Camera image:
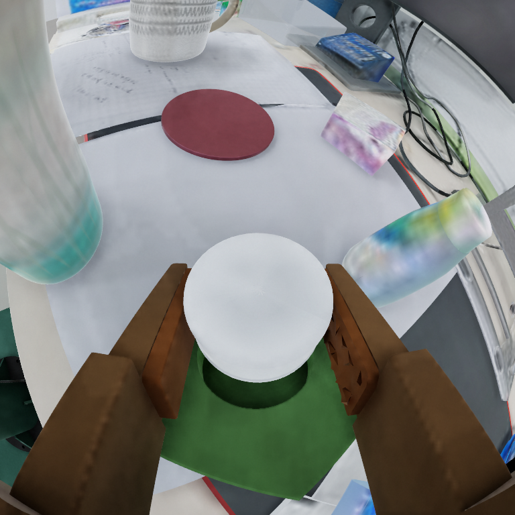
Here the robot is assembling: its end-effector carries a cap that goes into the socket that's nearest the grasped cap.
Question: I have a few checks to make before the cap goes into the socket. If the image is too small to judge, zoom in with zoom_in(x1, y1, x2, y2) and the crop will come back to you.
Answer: zoom_in(110, 240, 350, 480)
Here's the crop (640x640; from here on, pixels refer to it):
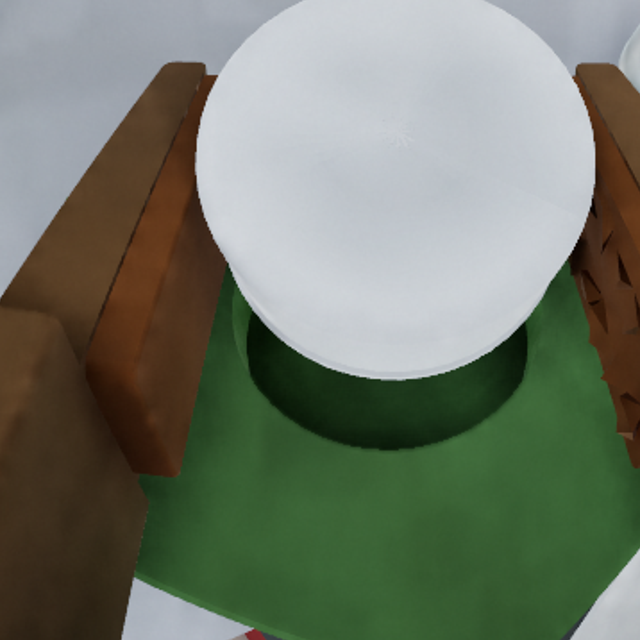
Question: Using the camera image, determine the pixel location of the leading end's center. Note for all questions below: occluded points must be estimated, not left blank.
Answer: (393, 213)
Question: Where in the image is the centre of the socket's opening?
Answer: (387, 300)
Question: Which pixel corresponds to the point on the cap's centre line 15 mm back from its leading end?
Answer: (396, 138)
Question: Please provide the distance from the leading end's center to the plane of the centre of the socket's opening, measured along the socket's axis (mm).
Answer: 16.3 mm
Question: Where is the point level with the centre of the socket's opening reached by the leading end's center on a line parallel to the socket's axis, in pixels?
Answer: (391, 295)
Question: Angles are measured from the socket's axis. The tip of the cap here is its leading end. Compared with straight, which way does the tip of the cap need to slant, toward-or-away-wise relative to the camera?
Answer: Toward the camera
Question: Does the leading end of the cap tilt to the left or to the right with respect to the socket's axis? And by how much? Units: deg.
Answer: left, 1 degree
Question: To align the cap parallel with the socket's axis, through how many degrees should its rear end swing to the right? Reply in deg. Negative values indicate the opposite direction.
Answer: -1
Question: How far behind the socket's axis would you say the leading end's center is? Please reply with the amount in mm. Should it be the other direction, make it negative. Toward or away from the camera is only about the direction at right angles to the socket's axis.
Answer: 0.6
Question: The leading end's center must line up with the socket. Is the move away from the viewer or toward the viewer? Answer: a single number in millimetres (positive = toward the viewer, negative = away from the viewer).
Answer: 0.6
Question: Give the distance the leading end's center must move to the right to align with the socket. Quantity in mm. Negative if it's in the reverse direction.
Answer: -0.5
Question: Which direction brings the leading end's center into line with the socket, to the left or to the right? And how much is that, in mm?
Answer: left, 0.5 mm
